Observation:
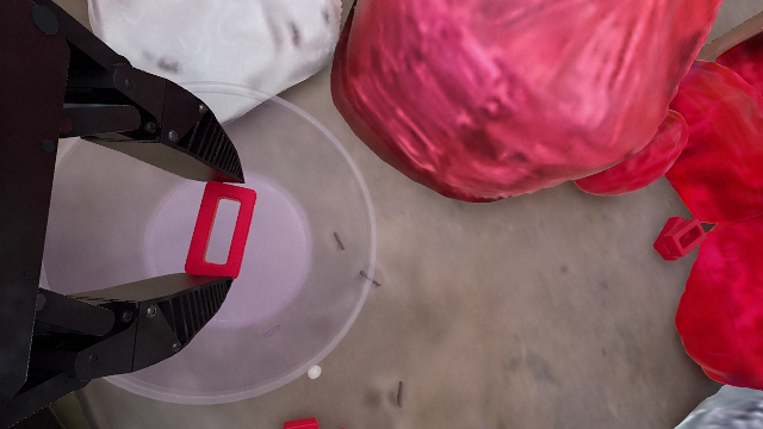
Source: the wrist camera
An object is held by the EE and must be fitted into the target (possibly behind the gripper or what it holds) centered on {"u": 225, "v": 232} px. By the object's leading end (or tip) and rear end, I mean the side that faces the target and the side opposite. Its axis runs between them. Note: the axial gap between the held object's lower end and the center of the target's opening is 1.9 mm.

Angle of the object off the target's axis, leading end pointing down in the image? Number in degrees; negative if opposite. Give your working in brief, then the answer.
Leading end at [223, 231]
10 mm back along its center line: [221, 230]
If it were straight, that would be at [220, 229]
The difference has a component of 1.1 px down in the image
At about 2.04 px/mm, that's 1.1 / 2.04 = 0.5 mm
Its rear end leans asin(0.5 / 10) = 3° that way, so its leading end points up in the image
=> -3
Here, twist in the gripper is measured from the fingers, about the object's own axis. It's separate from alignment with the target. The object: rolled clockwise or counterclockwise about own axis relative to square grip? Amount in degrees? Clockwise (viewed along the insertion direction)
7 degrees clockwise
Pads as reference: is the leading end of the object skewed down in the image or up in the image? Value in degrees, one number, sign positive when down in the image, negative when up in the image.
+3
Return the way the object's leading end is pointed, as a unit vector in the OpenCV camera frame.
[-0.33, 0.10, 0.94]
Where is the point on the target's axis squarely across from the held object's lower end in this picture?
[224, 231]
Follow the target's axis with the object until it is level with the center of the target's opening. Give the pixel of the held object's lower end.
[224, 231]
